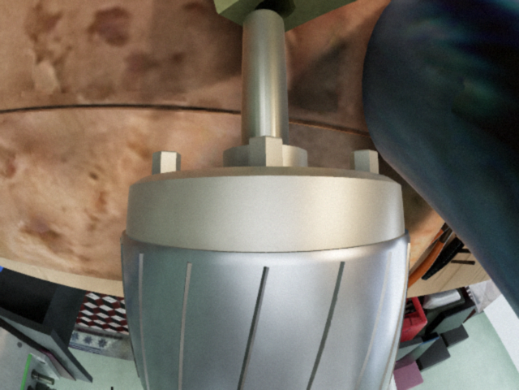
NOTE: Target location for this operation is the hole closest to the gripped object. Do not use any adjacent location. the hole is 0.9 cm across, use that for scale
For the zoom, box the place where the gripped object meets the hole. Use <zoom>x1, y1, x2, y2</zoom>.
<zoom>170, 0, 340, 170</zoom>
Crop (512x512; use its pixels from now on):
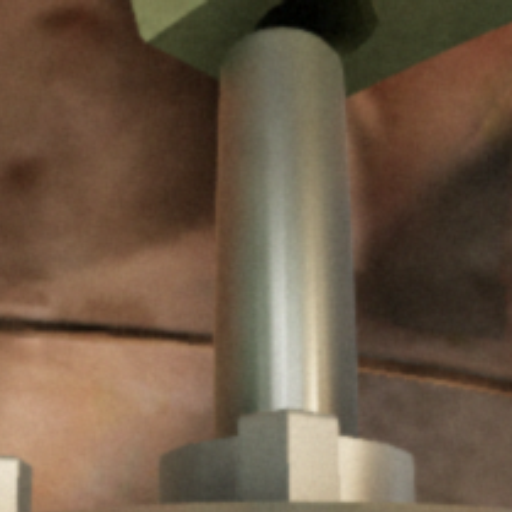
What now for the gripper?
Swing the gripped object's back end 13° right and 8° farther from the camera, pivoting on its leading end. Move the gripped object 2.9 mm right and 1.3 mm farther from the camera. Then slide it straight in.
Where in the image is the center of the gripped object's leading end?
[281, 59]
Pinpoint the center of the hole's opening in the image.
[315, 30]
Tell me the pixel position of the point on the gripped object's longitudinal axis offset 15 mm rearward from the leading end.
[284, 249]
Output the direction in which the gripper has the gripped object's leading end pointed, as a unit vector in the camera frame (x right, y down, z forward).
[0.00, -1.00, 0.04]
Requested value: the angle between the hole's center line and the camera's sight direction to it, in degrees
53
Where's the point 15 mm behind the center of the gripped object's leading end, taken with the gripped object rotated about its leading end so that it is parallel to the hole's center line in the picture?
[346, 250]
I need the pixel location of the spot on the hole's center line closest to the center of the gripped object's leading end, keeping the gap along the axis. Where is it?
[326, 57]
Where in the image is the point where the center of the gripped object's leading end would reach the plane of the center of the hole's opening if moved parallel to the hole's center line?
[271, 32]
